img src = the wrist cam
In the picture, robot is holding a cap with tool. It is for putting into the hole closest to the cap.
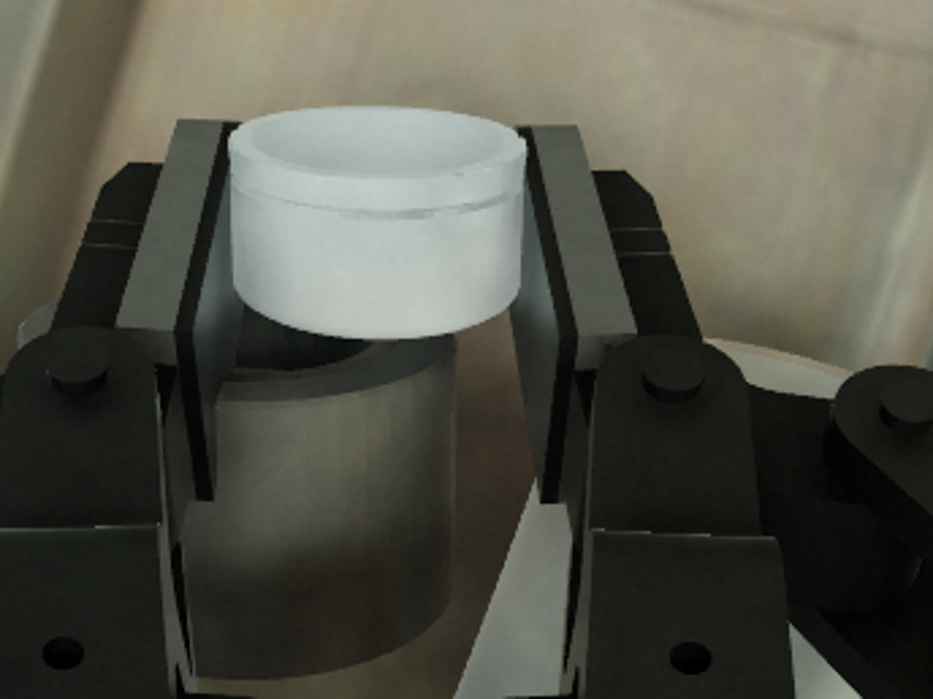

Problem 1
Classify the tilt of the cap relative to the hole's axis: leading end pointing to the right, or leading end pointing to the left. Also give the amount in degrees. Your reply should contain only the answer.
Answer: right, 0.4°
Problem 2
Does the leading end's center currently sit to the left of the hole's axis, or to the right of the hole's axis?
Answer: right
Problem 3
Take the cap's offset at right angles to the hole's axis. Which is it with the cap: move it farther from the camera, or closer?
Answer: Move it farther from the camera, 8.2 mm.
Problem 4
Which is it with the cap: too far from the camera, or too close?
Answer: Too close to the camera, 8.2 mm.
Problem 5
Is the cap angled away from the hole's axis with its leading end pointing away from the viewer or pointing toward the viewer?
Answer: away
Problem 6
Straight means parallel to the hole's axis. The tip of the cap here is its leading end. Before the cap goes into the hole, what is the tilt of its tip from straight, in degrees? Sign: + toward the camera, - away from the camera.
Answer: -6.4°
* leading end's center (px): [376, 287]
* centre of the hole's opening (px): [237, 329]
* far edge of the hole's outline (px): [244, 293]
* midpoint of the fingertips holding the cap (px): [376, 226]
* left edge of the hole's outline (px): [99, 322]
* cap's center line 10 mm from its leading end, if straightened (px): [377, 196]
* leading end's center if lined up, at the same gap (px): [236, 267]
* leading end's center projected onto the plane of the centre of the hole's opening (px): [376, 353]
